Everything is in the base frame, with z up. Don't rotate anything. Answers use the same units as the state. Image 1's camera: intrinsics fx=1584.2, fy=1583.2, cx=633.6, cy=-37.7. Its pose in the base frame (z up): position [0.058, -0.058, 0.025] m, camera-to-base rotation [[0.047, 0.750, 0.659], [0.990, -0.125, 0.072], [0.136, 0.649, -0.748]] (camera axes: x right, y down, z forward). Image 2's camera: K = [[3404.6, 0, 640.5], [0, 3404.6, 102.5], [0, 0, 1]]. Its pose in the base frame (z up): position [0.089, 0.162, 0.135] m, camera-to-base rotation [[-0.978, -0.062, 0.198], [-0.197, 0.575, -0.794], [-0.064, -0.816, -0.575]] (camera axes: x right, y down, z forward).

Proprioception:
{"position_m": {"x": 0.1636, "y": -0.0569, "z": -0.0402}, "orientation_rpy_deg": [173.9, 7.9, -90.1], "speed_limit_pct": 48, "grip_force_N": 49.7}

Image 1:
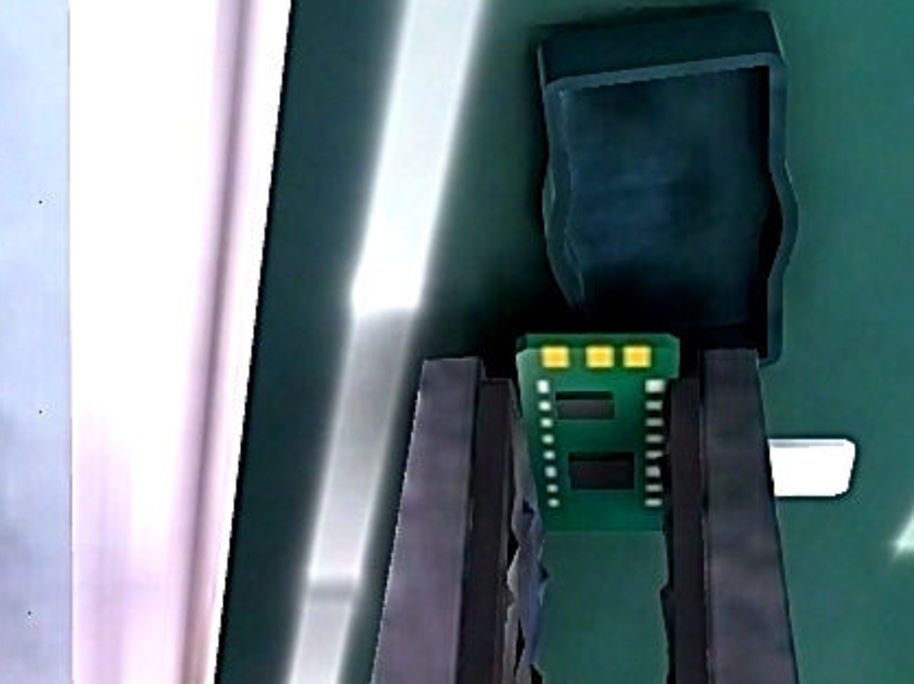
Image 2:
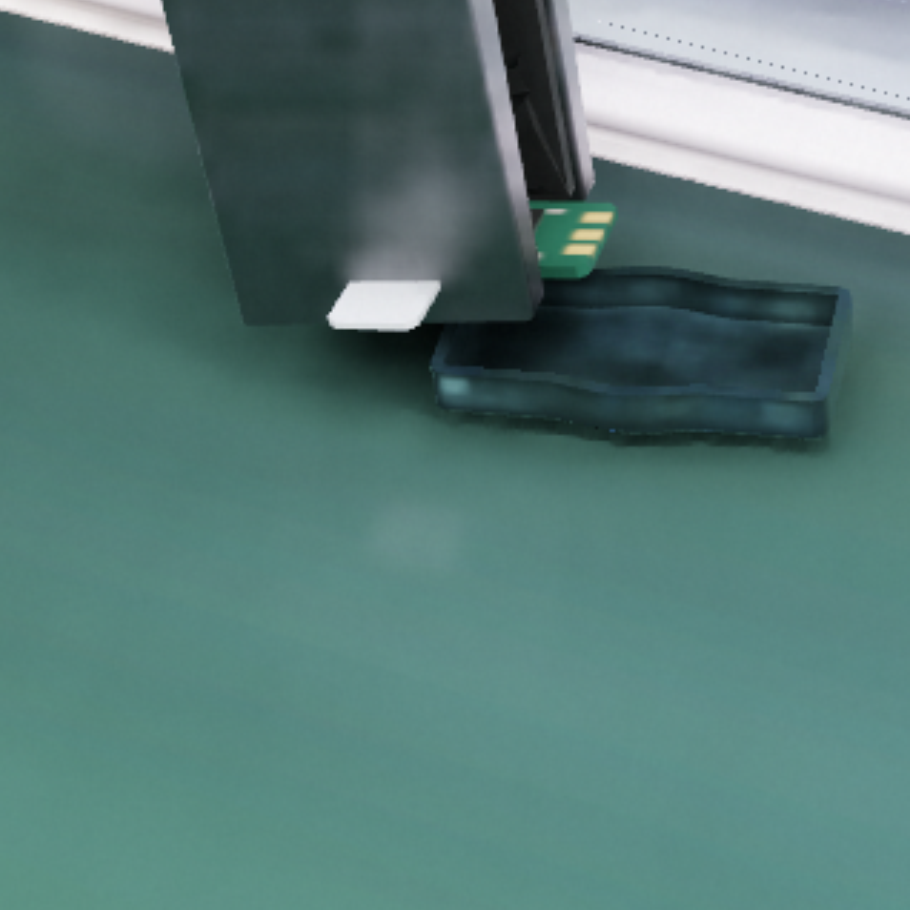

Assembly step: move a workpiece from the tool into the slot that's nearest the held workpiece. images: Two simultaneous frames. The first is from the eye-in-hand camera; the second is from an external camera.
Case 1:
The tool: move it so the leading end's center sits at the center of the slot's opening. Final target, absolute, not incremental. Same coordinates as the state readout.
{"x": 0.1452, "y": -0.0506, "z": -0.0426}

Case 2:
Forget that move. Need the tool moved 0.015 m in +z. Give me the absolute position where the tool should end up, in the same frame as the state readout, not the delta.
{"x": 0.1636, "y": -0.0569, "z": -0.0252}
